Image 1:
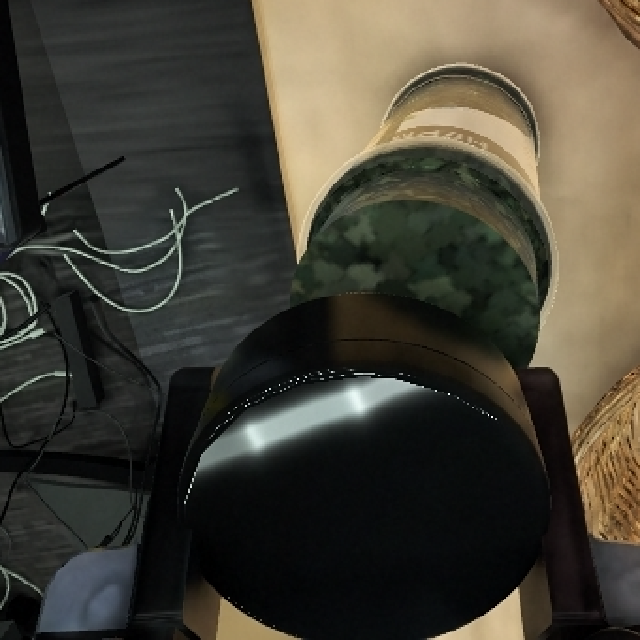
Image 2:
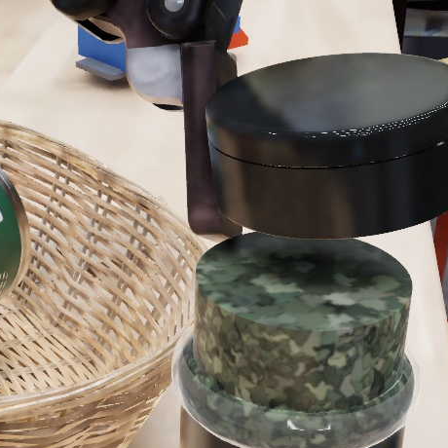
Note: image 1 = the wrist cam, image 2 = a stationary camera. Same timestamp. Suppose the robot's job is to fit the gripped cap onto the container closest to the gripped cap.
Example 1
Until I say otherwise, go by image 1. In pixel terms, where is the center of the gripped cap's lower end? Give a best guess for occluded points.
[368, 434]
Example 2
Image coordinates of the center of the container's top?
[411, 320]
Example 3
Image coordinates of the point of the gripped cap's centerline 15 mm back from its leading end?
[365, 501]
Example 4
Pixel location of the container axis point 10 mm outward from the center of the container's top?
[403, 351]
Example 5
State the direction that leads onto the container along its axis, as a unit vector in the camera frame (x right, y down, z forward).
[0.15, -0.44, 0.89]
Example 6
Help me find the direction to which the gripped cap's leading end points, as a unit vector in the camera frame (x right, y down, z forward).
[-0.01, -0.45, 0.90]
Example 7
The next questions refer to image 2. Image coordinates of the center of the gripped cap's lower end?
[343, 186]
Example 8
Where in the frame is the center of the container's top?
[303, 275]
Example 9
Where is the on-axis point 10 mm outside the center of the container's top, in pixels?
[307, 228]
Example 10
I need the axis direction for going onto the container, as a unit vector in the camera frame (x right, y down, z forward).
[-0.05, 0.88, 0.47]
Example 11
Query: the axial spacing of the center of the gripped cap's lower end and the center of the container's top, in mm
13.5 mm
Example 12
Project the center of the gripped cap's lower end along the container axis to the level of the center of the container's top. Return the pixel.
[337, 248]
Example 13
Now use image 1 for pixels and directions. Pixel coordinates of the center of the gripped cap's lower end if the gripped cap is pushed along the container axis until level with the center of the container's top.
[382, 387]
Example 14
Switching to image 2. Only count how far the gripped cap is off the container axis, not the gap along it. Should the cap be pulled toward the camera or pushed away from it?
pulled
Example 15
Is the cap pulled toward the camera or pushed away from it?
pushed
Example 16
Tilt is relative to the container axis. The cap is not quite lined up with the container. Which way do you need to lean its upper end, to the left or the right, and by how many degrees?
To the right, 9°
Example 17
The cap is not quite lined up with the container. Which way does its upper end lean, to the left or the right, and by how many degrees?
To the left, 9°
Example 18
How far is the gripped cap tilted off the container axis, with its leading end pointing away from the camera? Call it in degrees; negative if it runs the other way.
-1
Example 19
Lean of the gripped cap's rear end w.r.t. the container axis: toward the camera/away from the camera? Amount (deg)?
Away, 1 degree
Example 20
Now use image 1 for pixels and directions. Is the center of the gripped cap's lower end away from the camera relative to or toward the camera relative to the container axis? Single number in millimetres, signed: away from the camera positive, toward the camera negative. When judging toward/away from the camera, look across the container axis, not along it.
14.3
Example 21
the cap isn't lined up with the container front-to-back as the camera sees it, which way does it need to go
forward, toward the camera
